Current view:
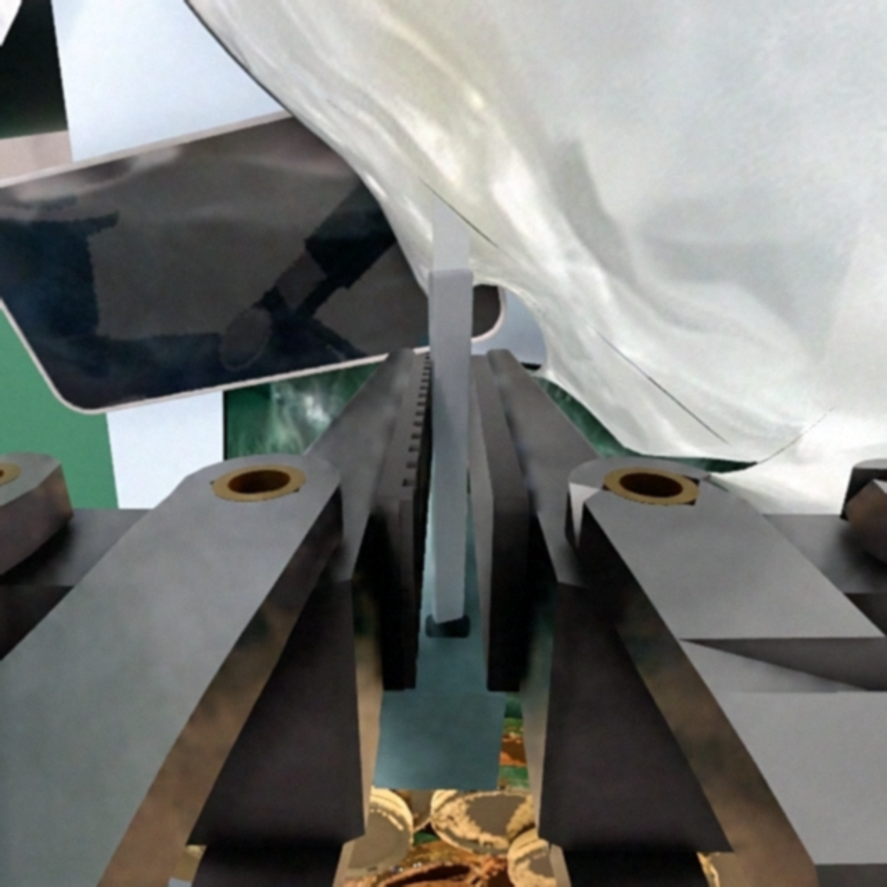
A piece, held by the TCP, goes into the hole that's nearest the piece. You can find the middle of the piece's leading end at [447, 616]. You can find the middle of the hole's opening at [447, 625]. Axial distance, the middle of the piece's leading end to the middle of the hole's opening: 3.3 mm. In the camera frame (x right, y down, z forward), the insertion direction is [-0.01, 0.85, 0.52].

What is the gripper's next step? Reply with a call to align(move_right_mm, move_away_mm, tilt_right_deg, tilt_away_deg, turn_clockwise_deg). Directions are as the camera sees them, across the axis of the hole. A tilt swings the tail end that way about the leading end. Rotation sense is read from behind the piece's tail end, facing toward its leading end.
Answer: align(0.1, 0.1, 0, 1, 17)
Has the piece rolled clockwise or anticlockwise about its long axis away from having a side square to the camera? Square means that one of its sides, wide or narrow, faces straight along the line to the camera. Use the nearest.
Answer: Anticlockwise
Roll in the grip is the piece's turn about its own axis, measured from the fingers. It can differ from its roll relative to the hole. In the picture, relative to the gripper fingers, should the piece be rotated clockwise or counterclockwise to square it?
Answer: It should be rotated clockwise.
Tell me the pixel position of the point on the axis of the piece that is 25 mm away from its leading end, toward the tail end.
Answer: [448, 537]
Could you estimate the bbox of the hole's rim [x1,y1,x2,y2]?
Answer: [424, 613, 470, 638]
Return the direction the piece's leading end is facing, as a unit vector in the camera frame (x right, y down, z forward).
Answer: [0.00, 0.84, 0.54]
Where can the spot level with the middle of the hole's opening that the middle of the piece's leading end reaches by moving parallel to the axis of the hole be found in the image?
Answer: [447, 626]
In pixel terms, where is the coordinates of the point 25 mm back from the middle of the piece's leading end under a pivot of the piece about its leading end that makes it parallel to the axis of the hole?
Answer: [449, 535]
